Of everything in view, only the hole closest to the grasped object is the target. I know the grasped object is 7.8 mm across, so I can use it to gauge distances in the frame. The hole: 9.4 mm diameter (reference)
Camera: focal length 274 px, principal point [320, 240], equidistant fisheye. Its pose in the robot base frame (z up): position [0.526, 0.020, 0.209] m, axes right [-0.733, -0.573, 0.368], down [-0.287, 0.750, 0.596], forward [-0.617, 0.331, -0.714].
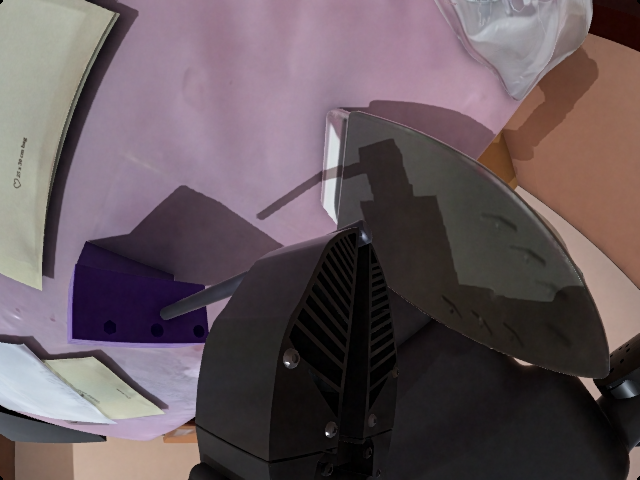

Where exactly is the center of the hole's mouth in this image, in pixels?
[157, 330]
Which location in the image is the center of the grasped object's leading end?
[164, 313]
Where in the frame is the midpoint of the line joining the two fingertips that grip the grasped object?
[328, 245]
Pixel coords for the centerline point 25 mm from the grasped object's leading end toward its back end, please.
[181, 307]
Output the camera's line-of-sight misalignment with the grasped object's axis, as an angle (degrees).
26
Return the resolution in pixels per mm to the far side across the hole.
1.3
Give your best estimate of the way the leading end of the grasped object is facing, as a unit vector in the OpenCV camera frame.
[-0.81, 0.36, 0.47]
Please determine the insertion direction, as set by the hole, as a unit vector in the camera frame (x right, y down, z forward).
[-0.80, 0.36, 0.48]
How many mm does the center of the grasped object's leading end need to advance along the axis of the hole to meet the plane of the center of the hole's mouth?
8.9 mm
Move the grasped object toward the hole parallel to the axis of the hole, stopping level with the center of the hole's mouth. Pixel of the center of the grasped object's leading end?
[159, 316]
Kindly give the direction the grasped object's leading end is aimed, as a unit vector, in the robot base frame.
[0.20, 0.89, -0.42]
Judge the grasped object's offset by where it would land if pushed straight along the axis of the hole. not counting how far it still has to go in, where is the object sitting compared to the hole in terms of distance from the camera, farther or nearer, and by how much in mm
farther, 5.9 mm
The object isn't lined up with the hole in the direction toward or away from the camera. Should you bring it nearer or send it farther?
Nearer
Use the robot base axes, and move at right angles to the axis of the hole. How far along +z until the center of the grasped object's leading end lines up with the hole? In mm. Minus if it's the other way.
9.2
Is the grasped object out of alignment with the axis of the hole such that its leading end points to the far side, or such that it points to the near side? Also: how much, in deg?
1° to the near side
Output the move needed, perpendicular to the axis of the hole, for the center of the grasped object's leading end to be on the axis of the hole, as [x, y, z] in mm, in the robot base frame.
[0.9, 4.2, 9.2]
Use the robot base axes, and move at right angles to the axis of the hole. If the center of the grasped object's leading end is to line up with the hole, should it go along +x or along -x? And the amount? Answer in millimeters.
0.9 mm +x
